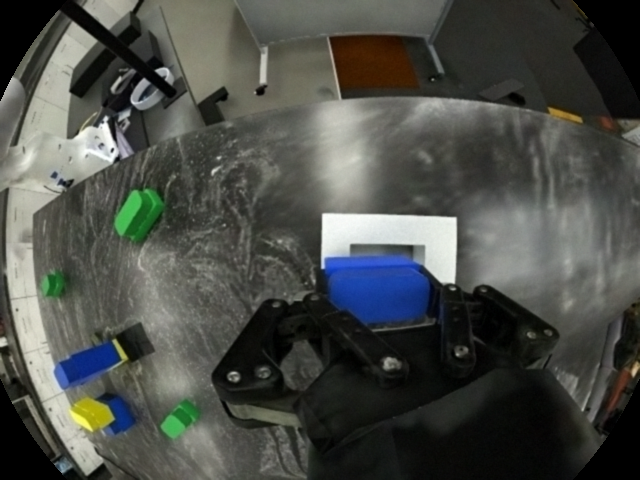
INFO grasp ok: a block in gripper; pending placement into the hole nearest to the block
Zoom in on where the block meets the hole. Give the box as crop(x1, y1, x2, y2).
crop(190, 150, 430, 390)
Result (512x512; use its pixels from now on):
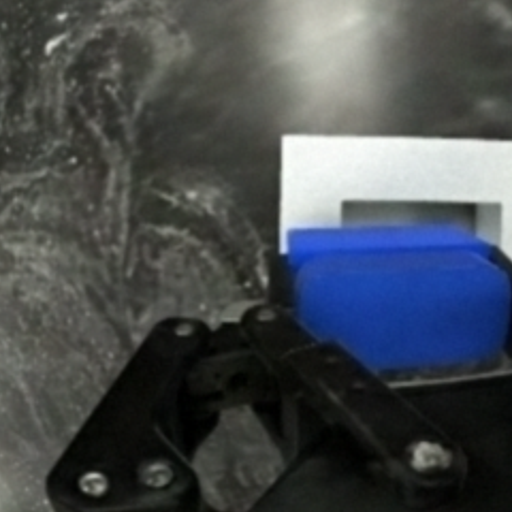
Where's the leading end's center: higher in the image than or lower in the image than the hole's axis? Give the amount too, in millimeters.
lower, 8.8 mm
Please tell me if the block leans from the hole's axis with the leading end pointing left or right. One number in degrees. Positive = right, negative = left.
-5
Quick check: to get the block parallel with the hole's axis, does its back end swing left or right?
left
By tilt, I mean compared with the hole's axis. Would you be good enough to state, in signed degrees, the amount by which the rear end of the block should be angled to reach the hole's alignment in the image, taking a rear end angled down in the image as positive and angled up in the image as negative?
-7°
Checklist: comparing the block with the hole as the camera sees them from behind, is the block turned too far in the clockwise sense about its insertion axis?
No
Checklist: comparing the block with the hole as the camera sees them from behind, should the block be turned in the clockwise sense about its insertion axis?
Yes
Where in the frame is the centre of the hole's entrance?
(423, 243)
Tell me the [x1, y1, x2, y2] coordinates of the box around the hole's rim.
[339, 199, 502, 284]
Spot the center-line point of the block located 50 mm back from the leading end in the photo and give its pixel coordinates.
(402, 310)
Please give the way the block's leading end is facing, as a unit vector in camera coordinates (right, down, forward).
[0.00, -0.10, 1.00]
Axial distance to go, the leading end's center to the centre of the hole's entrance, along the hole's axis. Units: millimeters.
Can't tell exactly from nearly end-on: about 0 to 17 mm. A side view would help.
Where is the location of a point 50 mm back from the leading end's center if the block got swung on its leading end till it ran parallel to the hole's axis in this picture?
(388, 291)
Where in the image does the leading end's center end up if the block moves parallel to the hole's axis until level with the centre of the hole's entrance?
(370, 266)
